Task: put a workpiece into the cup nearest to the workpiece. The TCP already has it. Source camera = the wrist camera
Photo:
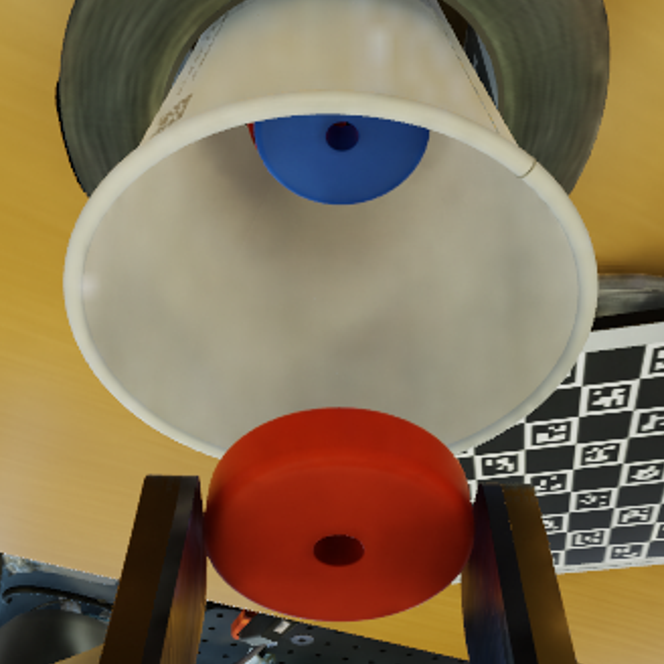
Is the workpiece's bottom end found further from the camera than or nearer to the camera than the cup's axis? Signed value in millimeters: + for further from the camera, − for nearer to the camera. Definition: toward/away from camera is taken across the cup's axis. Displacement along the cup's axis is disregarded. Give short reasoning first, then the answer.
Leading end at (338, 494), cup at (332, 330)
Gap along the axis ≈ 32.7 mm
Pushed straight in, it lands at (335, 332)
Its miss has a component of 2.2 px further from the camera
Scale that way ≈ 4.05 px/mm
Offset = 2.2 / 4.05 = 0.5 mm
So: +0.5

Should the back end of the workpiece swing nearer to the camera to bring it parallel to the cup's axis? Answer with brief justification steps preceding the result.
If it were straight, the workpiece would be seen about 57° from end-on
It's seen about 50° from end-on
Its back end leans 57 - 50 = 7° nearer to the camera, so its leading end points further from the camera
So: No

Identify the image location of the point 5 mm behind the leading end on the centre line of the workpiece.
(338, 522)

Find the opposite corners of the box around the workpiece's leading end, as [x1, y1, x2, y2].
[210, 401, 466, 570]

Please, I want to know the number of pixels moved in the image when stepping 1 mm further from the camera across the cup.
4.1

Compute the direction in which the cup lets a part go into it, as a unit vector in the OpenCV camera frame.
[0.00, -0.72, 0.69]

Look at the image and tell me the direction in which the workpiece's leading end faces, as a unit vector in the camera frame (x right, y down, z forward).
[0.01, -0.63, 0.78]

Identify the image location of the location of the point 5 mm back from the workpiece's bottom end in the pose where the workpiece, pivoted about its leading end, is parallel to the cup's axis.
(338, 524)
